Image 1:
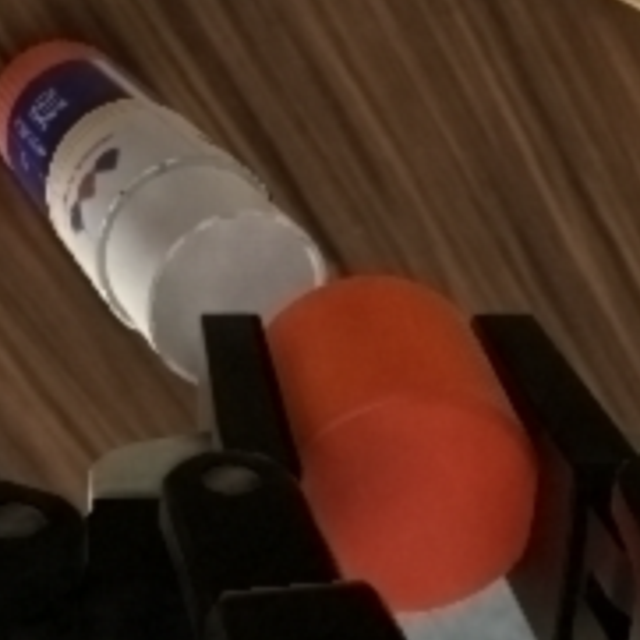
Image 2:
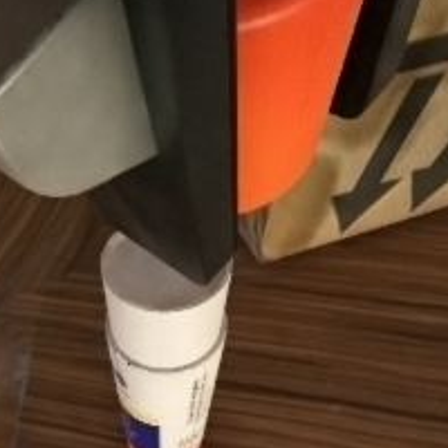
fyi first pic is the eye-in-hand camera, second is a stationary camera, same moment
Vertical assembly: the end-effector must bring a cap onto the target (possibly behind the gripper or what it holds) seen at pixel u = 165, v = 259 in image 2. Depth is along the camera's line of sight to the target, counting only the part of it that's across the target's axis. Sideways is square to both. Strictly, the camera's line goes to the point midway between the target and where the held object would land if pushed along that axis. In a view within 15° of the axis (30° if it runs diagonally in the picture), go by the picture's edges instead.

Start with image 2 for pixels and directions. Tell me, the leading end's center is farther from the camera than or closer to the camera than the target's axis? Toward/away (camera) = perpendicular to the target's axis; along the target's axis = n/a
Farther
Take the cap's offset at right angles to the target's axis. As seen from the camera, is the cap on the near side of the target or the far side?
far
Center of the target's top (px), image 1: x=238, y=301
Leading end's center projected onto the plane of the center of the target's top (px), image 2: x=205, y=242
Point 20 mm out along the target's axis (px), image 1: x=299, y=365
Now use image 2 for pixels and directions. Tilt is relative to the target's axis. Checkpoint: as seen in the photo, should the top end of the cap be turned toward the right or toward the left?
right
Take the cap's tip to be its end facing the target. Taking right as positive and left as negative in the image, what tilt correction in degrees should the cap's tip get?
-4°
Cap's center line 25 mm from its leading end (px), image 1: x=410, y=509
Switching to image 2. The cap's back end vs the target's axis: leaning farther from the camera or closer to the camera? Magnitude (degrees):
Closer, 13 degrees
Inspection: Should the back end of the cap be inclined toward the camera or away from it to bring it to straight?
The back end should be inclined 13° away from the camera.
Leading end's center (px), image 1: x=362, y=381
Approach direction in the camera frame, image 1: [-0.25, -0.33, 0.91]
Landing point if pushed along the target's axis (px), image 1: x=295, y=314
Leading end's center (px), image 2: x=217, y=135
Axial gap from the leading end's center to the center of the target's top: 20.4 mm
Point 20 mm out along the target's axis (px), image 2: x=166, y=158
